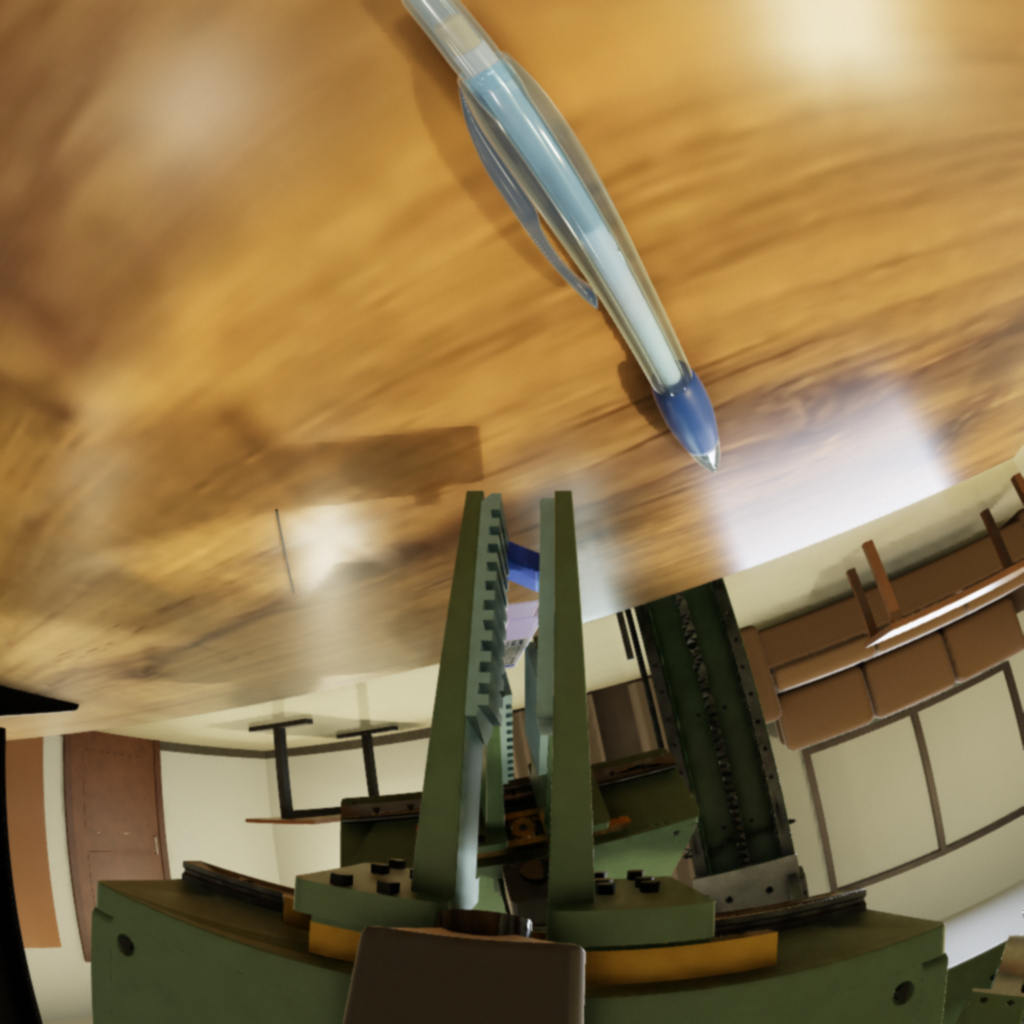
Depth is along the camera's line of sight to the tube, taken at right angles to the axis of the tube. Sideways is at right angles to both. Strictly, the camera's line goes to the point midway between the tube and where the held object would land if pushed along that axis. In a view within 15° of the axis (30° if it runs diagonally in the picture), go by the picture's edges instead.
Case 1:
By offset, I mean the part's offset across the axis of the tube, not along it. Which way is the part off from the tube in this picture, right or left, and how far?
Left, 2 mm
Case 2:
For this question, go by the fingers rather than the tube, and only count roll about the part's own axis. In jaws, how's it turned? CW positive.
+25.3°
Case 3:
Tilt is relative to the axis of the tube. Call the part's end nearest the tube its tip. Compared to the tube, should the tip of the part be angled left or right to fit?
Left.
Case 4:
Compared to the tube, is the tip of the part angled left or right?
Right.
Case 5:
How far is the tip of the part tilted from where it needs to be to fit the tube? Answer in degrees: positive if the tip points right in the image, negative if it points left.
+12.3°
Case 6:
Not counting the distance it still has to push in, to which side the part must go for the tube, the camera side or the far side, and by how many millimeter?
To the camera side, 5 mm.
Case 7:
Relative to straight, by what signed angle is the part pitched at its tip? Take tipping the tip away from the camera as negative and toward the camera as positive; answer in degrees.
+3.8°
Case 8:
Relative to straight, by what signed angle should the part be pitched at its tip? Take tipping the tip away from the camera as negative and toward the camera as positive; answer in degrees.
-3.8°
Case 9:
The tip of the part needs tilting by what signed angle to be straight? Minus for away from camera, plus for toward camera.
-3.8°
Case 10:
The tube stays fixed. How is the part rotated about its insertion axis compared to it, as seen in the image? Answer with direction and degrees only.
clockwise 37.7 degrees
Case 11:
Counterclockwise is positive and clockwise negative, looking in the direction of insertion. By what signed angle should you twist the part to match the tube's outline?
+37.7°
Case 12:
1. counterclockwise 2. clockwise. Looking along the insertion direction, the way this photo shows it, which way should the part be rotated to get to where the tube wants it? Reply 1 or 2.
1
